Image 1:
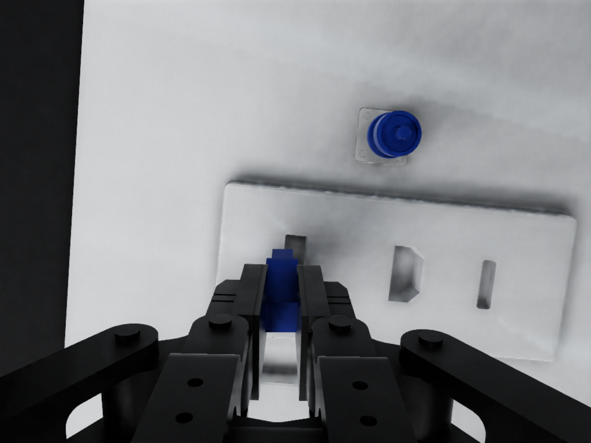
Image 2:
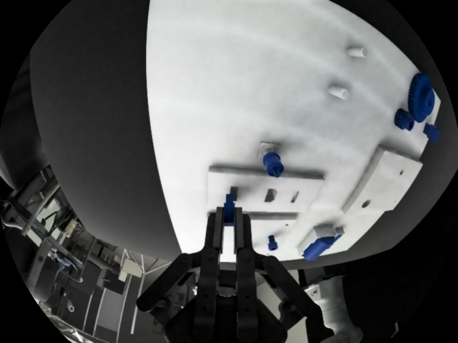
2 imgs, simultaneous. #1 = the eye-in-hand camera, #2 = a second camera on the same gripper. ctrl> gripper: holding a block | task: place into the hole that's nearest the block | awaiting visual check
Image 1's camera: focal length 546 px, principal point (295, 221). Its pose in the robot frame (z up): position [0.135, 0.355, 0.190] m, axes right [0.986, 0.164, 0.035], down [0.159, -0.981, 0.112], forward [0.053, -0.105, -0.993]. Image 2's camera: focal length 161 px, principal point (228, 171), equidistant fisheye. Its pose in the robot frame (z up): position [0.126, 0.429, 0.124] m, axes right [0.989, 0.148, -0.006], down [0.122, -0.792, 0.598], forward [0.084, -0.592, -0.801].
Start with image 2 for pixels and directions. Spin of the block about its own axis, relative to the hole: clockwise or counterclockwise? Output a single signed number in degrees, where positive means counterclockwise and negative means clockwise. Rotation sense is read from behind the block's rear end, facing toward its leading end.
5.2
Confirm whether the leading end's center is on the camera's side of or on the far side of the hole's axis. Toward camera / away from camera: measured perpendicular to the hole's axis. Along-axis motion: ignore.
Far side
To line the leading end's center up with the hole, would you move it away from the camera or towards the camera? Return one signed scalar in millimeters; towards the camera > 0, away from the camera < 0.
2.4
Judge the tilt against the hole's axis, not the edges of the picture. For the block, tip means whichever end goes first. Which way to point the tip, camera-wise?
Away from the camera.
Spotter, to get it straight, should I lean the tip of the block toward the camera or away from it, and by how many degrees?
Away from the camera, 15.0°
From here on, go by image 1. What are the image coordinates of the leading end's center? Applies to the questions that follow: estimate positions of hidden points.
(282, 274)
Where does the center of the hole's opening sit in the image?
(294, 264)
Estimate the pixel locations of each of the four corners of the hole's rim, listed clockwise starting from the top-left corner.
(285, 234), (308, 236), (302, 295), (279, 292)
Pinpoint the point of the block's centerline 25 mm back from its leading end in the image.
(281, 315)
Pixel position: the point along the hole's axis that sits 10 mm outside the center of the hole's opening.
(295, 271)
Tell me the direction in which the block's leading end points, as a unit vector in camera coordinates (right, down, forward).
[-0.01, -0.36, 0.93]
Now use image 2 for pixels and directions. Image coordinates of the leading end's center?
(229, 198)
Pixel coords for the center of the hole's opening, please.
(233, 194)
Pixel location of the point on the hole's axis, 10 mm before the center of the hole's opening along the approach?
(234, 201)
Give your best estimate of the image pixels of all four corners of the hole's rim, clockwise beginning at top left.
(230, 186), (239, 186), (236, 201), (229, 200)
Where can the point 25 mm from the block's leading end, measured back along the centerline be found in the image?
(229, 223)
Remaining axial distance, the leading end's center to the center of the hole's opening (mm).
3.9 mm
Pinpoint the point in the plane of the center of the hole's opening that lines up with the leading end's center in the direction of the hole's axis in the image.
(229, 195)
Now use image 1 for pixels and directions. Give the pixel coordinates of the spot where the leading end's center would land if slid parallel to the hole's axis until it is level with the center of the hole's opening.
(282, 272)
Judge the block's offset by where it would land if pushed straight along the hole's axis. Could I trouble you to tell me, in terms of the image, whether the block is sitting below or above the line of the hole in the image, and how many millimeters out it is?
Below, 2.4 mm
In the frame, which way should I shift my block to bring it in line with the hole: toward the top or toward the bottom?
top
